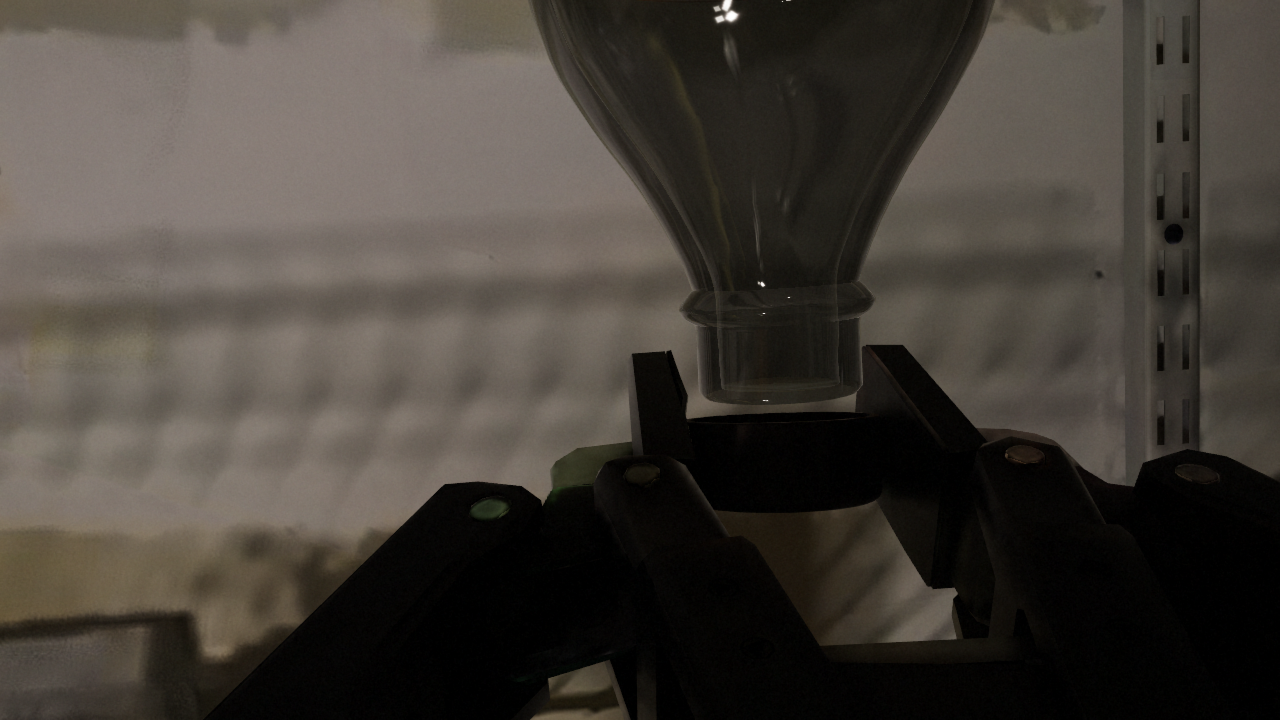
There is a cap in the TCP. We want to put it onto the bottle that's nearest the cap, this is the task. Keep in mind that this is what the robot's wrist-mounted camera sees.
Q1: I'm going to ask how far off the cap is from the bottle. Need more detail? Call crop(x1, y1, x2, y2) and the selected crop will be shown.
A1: crop(620, 320, 970, 670)
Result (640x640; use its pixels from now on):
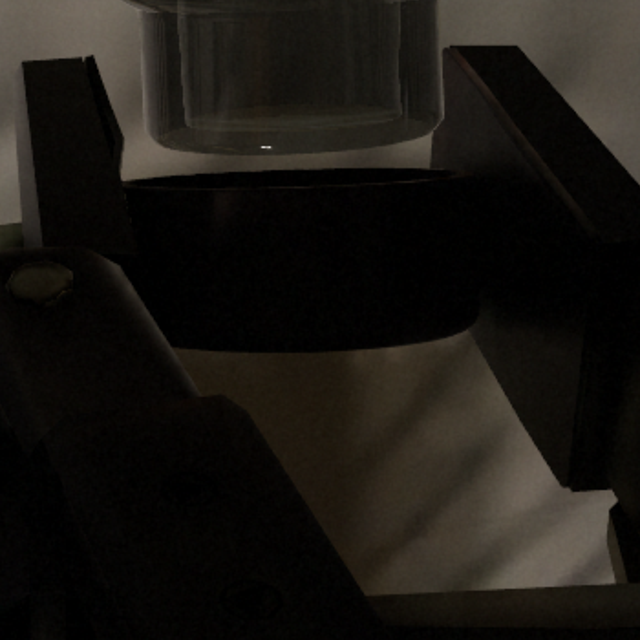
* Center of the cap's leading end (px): (292, 177)
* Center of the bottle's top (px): (291, 135)
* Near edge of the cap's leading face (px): (292, 187)
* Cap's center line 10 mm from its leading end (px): (296, 297)
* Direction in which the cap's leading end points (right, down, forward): [-0.04, -1.00, 0.01]
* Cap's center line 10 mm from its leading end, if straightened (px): (296, 294)
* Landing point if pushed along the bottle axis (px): (290, 134)
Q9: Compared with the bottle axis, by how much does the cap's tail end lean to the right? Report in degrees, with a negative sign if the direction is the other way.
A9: 0
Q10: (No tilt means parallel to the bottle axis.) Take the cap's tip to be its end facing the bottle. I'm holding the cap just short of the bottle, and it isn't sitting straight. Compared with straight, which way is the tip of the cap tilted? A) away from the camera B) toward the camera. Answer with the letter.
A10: A
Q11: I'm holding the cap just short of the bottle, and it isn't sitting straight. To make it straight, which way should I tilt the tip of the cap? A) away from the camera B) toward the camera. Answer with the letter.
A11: B
